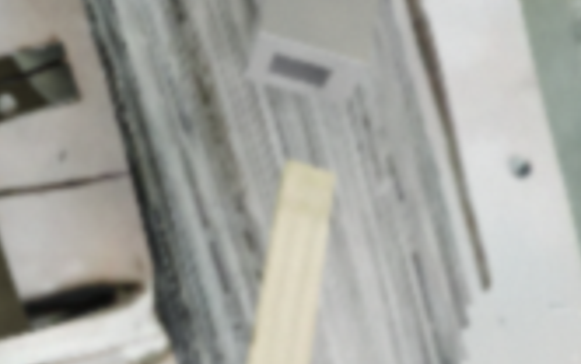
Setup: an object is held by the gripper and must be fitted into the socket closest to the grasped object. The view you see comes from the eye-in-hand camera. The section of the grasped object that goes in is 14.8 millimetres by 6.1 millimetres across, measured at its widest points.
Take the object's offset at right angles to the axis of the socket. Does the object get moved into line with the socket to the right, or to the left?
left

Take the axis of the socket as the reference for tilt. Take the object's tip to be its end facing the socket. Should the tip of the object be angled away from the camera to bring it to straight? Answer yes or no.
no

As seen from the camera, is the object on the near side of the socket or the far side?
near

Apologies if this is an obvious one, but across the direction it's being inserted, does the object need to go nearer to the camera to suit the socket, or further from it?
further
